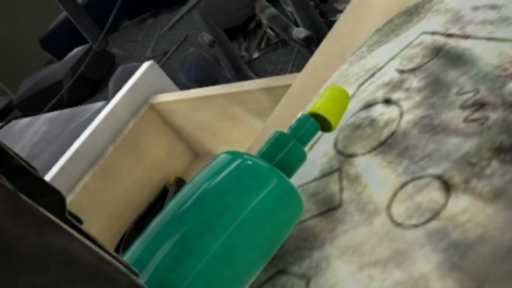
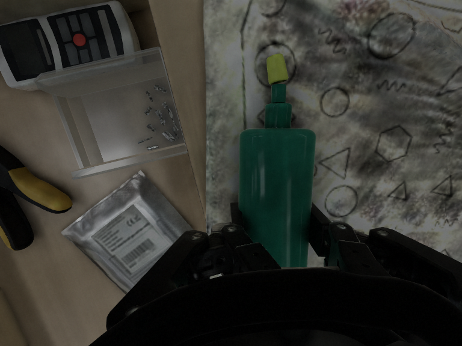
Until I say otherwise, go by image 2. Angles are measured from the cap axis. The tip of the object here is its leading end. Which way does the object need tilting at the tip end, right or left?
Left

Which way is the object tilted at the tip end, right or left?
Right

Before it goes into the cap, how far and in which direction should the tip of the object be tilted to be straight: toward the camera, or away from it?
4° toward the camera

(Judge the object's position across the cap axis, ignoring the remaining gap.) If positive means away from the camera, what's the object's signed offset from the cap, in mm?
-2.9 mm

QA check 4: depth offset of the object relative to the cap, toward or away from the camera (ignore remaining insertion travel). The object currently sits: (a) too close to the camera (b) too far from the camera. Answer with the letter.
a

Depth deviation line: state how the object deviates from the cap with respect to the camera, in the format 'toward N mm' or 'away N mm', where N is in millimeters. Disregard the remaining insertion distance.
toward 2.9 mm
